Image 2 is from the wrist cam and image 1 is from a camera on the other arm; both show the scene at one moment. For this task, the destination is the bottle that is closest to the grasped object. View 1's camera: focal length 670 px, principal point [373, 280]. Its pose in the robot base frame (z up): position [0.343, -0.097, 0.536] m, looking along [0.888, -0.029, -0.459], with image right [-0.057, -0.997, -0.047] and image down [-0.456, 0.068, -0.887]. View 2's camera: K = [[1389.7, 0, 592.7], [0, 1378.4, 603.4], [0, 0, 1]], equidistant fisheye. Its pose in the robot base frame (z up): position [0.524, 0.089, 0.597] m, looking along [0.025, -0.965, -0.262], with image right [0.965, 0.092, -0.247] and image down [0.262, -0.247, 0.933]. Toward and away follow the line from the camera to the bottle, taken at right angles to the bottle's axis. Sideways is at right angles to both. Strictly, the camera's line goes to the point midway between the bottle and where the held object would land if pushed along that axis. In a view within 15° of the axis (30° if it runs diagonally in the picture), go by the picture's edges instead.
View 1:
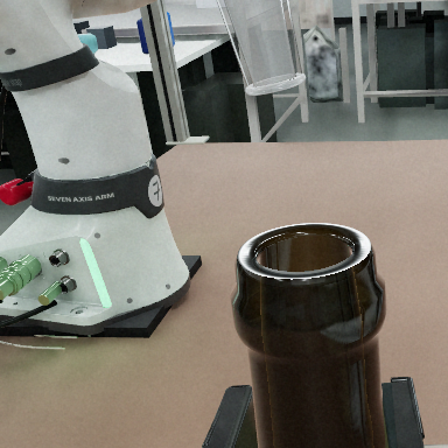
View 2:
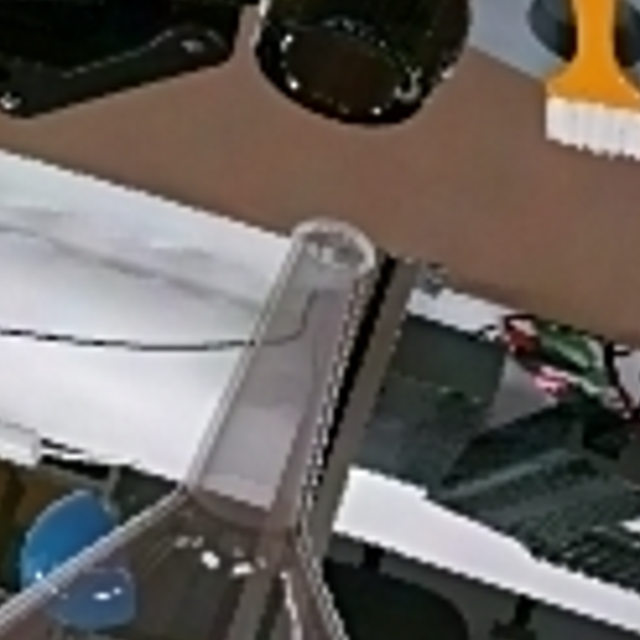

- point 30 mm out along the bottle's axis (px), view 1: [289, 103]
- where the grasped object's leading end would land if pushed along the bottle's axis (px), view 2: [401, 76]
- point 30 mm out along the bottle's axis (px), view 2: [272, 234]
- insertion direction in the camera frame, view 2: [0.25, -0.93, 0.26]
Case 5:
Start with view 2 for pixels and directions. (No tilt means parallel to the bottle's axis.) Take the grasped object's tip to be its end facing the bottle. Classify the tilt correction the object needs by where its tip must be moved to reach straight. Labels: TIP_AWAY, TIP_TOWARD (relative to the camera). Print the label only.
TIP_TOWARD
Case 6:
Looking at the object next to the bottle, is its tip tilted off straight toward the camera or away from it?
Its tip is tilted off away from the camera.
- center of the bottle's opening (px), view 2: [339, 74]
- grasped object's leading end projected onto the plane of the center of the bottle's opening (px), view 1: [292, 231]
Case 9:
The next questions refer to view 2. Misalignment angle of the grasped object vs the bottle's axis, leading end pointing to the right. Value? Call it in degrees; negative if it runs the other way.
0
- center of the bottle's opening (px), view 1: [304, 249]
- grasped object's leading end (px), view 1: [276, 88]
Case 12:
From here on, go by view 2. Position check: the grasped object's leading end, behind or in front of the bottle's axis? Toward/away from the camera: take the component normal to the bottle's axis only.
in front
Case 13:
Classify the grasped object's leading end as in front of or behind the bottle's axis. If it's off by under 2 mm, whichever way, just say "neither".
in front
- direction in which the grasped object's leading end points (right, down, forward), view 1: [0.21, 0.89, 0.42]
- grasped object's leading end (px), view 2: [334, 244]
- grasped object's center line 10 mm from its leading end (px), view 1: [262, 36]
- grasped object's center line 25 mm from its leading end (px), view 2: [282, 387]
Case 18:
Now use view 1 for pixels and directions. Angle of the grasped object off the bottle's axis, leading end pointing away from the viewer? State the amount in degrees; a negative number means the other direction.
-4
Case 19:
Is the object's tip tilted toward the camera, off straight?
Yes.
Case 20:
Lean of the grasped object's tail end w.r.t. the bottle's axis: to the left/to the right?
left
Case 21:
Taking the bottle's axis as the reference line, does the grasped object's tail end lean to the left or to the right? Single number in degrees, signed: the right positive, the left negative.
-9
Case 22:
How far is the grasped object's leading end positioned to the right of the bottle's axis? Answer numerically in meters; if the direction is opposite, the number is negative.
-0.002
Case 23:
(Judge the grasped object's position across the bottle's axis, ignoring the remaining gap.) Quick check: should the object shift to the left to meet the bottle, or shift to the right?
It should shift to the right.
